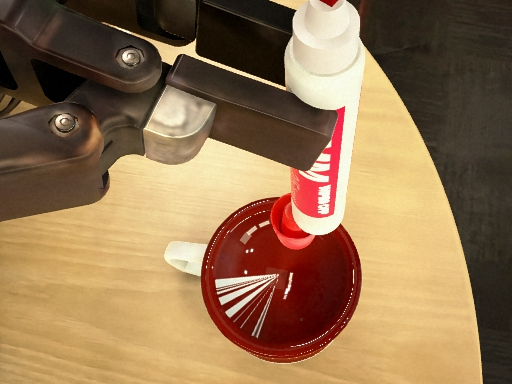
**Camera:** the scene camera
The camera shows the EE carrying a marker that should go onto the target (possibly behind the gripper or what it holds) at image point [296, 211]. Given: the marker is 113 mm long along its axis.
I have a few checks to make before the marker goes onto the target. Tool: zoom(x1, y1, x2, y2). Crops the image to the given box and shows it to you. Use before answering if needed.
zoom(260, 160, 370, 270)
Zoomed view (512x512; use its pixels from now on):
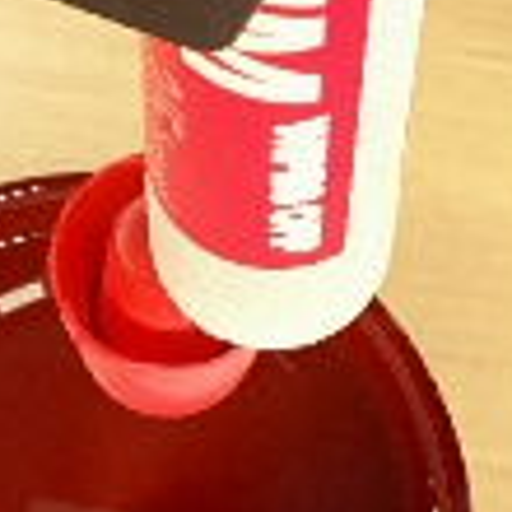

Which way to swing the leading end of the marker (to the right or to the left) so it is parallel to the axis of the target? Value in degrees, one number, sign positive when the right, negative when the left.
-2.2

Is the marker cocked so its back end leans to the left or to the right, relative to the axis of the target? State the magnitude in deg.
left, 2.2 degrees
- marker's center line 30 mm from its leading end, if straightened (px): [292, 104]
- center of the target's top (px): [168, 239]

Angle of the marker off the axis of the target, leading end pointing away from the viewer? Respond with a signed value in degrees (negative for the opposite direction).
-3.7

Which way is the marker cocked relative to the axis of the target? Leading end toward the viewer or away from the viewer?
toward
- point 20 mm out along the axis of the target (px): [171, 153]
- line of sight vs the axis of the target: 17.3 degrees
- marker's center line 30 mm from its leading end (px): [277, 75]
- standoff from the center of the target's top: 1.1 mm
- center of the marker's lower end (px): [269, 240]
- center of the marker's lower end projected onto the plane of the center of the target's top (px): [268, 244]
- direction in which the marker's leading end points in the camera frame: [0.09, 0.39, 0.92]
